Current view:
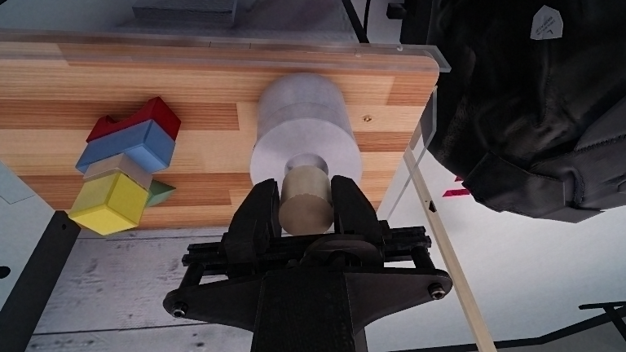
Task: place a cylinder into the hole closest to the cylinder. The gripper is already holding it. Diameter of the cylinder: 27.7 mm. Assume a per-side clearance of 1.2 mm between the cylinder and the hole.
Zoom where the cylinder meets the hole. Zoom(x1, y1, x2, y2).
zoom(240, 90, 380, 230)
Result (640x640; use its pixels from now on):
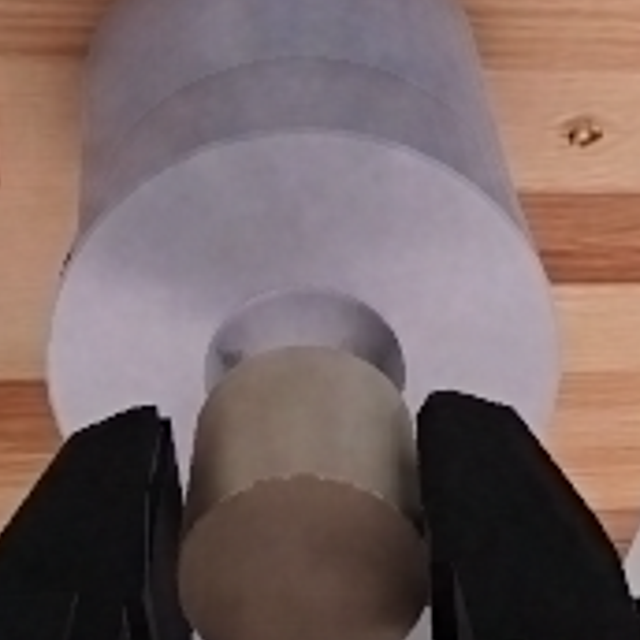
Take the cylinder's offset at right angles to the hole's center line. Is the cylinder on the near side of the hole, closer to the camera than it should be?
Yes
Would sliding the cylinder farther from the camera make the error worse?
No
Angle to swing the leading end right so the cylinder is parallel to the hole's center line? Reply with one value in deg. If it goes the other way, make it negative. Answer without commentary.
-1
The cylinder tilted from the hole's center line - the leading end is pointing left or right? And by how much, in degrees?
Right, 1 deg
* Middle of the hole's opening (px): [304, 377]
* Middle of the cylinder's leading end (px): [304, 440]
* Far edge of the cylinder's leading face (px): [306, 530]
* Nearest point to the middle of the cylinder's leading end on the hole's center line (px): [306, 493]
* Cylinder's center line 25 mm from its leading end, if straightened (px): [306, 560]
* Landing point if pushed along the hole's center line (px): [303, 329]
